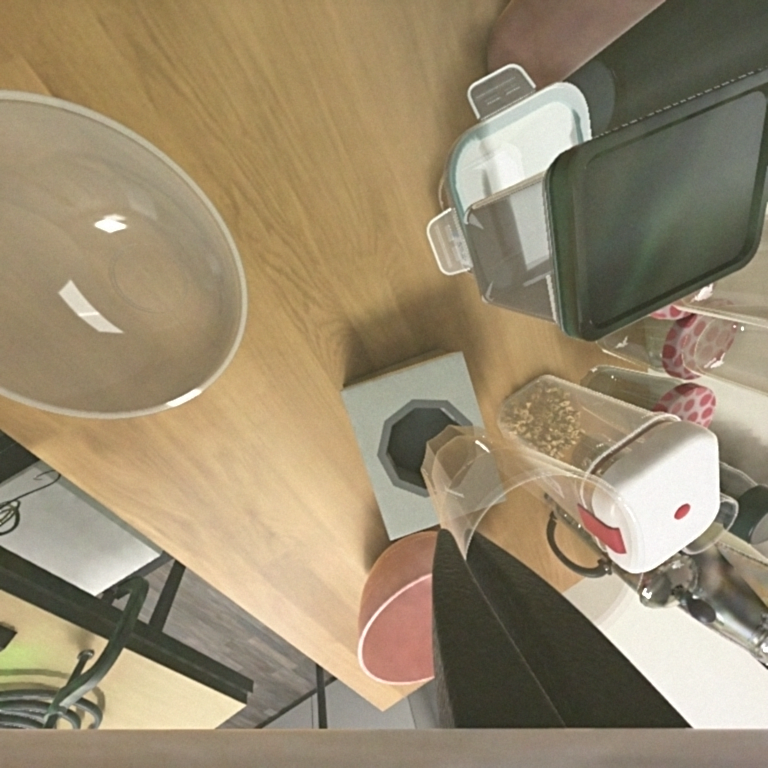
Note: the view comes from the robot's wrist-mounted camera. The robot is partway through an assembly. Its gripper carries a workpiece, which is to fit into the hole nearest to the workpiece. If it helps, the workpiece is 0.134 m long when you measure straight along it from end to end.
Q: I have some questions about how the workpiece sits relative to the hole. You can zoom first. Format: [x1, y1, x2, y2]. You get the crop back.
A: [330, 340, 600, 610]
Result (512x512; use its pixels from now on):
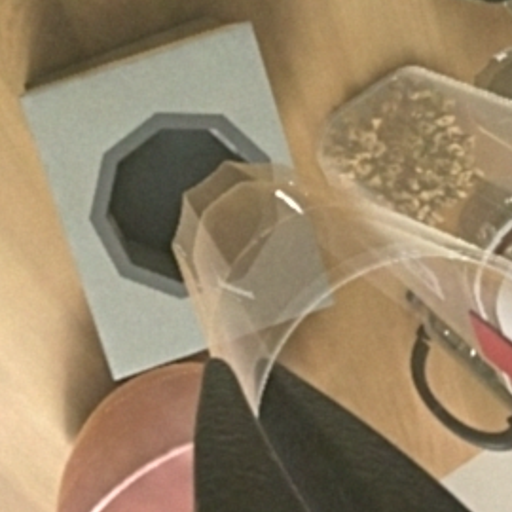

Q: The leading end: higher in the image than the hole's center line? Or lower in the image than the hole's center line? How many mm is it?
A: 11 mm lower

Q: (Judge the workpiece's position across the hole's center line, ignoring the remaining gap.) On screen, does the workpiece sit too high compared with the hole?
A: No

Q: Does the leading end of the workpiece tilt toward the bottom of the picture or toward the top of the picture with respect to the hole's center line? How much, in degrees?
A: 1 degree up

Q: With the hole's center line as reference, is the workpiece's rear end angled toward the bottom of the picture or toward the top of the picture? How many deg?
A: 1 degree down
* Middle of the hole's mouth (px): (185, 204)
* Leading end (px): (246, 230)
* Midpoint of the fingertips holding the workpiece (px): (235, 378)

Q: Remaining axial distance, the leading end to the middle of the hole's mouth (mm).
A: Can't tell exactly at this size: about 0 to 16 mm. A closer look would help.
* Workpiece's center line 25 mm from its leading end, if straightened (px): (264, 249)
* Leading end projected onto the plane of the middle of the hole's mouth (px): (240, 225)
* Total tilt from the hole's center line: 1 degree
